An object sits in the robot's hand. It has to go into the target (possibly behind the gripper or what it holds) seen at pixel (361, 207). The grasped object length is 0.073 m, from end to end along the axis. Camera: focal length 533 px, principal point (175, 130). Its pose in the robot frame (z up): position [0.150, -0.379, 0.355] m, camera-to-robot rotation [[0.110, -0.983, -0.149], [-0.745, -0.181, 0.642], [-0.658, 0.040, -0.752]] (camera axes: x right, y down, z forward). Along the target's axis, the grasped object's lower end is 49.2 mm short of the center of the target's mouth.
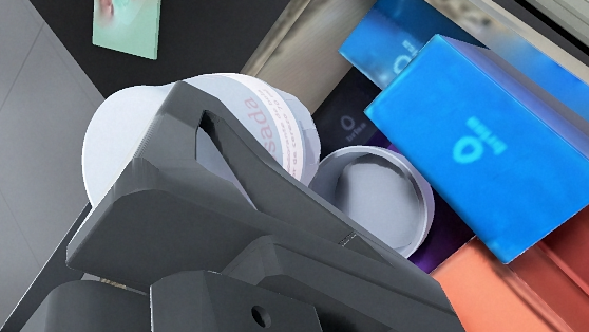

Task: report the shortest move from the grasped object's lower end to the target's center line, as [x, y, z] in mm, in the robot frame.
[-25.4, -22.7, 0.0]
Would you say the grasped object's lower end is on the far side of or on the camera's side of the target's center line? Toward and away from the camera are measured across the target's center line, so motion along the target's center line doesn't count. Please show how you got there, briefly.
Leading end at (264, 146), target at (361, 207)
Gap along the axis ≈ 49.2 mm
Pushed straight in, it lands at (322, 139)
Its miss has a component of 19.7 px away from the camera
Scale that way ≈ 2.14 px/mm
Offset = 19.7 / 2.14 = 9.2 mm
So: Far side
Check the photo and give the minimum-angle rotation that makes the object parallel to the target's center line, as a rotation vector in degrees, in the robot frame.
[-2, 1, 0]
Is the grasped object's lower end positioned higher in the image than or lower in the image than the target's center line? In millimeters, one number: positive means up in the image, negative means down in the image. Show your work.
Leading end at (264, 146), target at (361, 207)
Gap along the axis ≈ 49.2 mm
Pushed straight in, it lands at (322, 139)
Its miss has a component of 75.2 px up in the image
Scale that way ≈ 2.3 px/mm
Offset = 75.2 / 2.3 = 32.7 mm
So: 32.7
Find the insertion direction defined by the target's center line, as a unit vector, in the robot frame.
[0.00, 0.00, -1.00]
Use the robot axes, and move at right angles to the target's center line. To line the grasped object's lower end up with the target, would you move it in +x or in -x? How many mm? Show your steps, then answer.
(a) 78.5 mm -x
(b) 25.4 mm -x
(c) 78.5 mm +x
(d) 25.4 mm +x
Move down in the image ≈ 32.7 mm, along [-0.90, -0.44, 0.00]
Move away from the camera ≈ -9.2 mm, along [-0.44, 0.90, 0.00]
x: 32.7 × -0.9 + -9.2 × -0.44 = -25.4 mm
So: b
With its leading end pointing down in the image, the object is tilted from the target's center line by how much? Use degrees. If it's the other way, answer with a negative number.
-2
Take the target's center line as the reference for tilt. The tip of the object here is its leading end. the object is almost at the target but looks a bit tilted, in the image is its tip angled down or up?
its tip is angled up.
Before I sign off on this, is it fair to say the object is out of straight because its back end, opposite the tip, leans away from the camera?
No
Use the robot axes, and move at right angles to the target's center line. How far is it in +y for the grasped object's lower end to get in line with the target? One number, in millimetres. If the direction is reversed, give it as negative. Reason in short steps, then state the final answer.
Move down in the image ≈ 32.7 mm, along [-0.90, -0.44, 0.00]
Move away from the camera ≈ -9.2 mm, along [-0.44, 0.90, 0.00]
y: 32.7 × -0.44 + -9.2 × 0.9 = -22.7 mm
So: -22.7
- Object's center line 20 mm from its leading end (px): (235, 151)
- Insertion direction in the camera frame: [0.66, -0.04, 0.75]
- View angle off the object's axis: 30 degrees
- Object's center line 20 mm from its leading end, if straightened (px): (233, 150)
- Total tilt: 3 degrees
